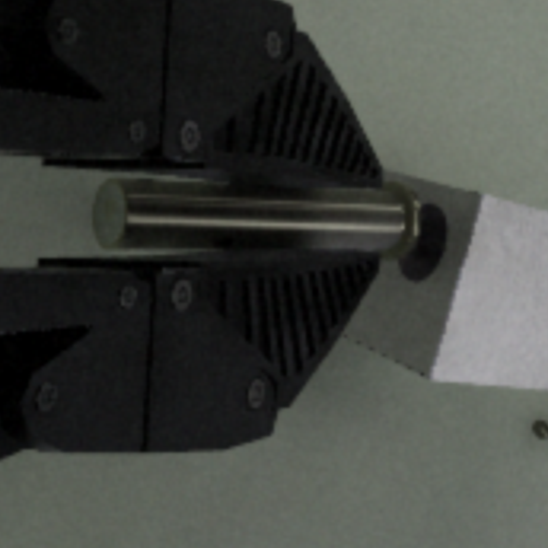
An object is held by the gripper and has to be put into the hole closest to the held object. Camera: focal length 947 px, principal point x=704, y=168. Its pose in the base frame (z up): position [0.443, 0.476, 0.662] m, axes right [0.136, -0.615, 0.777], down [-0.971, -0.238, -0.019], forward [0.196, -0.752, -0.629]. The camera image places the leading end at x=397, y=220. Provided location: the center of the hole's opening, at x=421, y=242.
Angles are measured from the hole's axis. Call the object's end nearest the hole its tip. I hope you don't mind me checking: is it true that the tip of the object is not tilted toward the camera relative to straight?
Yes
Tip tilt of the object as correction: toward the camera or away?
As correction, the tip should be tilted 6° toward the camera.
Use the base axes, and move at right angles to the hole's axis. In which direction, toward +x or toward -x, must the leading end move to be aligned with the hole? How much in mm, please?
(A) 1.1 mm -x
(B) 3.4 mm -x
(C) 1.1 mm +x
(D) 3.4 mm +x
B
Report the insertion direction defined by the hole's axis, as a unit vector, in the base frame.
[0.00, -1.00, 0.00]
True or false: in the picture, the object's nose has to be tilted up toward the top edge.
False
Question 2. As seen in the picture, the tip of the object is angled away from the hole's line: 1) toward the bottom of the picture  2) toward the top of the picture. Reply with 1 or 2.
2
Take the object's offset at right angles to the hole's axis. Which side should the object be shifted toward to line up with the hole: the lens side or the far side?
the far side
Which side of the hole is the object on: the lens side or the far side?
the lens side
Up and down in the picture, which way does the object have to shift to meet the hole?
Down
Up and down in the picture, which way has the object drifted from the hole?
Up
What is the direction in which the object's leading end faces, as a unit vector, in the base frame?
[0.18, -0.98, -0.08]
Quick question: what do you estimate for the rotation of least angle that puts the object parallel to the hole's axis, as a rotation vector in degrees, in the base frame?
[-5, 0, -10]
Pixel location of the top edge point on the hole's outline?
x=432, y=203
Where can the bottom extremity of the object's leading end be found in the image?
x=392, y=260
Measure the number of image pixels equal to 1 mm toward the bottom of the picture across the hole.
4.1
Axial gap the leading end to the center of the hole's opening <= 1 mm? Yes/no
No
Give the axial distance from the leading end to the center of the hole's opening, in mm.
10.4
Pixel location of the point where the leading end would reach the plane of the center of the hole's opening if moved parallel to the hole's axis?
x=433, y=228
